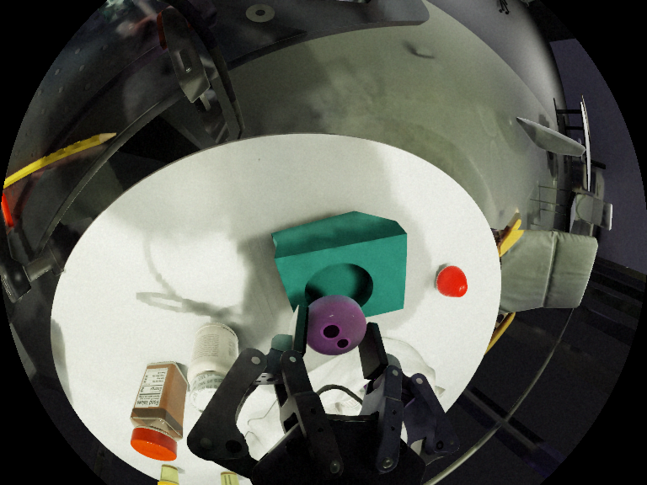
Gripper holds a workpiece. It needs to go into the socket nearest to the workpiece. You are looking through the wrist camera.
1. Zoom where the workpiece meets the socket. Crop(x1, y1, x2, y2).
crop(270, 240, 420, 390)
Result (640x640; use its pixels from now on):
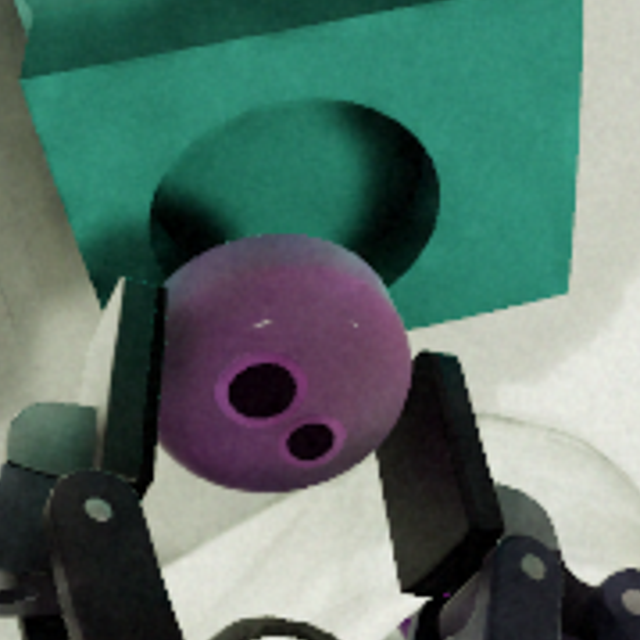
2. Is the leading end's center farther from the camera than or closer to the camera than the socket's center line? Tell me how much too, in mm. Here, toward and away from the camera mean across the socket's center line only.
15.1 mm farther
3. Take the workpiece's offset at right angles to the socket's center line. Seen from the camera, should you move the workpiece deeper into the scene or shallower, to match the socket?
Shallower
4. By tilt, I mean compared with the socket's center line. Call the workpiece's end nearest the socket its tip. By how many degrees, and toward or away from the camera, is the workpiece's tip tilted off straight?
14 degrees, away from the camera.
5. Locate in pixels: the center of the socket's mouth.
(295, 221)
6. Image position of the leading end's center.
(265, 345)
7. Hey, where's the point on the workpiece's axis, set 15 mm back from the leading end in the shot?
(278, 398)
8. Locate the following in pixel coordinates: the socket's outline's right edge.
(440, 195)
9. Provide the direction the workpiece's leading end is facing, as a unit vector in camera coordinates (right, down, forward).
[-0.11, -0.25, 0.96]
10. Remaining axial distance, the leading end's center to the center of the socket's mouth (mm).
13.7 mm
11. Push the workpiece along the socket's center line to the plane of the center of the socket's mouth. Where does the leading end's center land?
(258, 289)
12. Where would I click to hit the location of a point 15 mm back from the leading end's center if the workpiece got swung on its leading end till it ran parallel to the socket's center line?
(274, 414)
